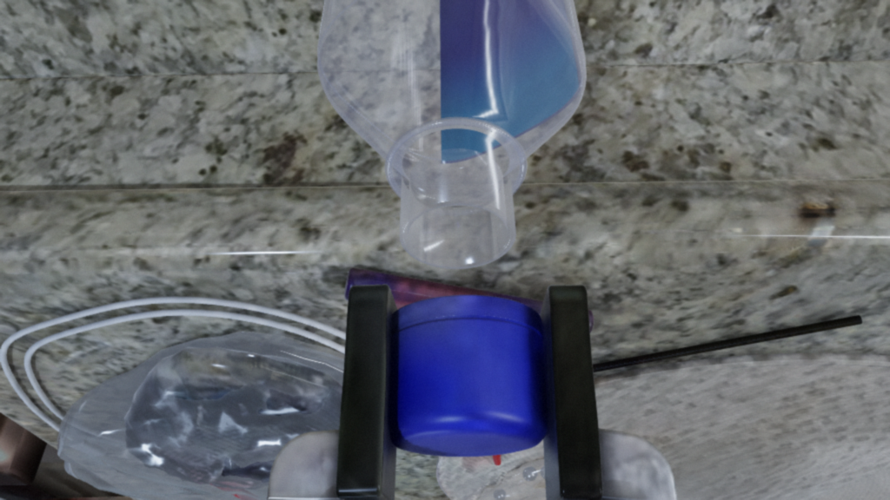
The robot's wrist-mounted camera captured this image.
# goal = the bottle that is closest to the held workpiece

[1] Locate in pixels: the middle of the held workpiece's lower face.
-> [463, 324]
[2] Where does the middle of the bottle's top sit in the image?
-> [457, 237]
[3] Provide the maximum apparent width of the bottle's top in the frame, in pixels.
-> 117
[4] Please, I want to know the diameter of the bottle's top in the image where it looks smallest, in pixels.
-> 69
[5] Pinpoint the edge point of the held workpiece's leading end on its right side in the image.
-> [541, 322]
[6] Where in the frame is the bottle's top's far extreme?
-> [458, 269]
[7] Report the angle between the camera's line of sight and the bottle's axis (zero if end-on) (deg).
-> 53
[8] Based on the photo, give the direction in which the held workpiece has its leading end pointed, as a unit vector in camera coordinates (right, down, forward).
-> [-0.01, -0.89, 0.45]
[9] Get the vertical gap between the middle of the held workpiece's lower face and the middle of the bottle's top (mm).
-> 21.1
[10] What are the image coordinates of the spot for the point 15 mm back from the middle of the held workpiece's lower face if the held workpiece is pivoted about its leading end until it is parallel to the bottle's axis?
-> [465, 395]
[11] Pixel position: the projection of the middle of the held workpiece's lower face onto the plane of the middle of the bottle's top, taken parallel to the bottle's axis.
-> [461, 238]
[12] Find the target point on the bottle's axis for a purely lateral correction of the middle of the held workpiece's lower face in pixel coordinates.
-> [459, 323]
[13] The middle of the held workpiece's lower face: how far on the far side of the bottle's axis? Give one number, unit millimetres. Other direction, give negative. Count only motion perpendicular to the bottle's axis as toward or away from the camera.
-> +0.5
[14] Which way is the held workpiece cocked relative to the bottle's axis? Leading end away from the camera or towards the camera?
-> towards
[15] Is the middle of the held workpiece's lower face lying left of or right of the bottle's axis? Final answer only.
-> right
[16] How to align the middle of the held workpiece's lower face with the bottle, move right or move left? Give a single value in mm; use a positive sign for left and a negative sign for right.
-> +0.9
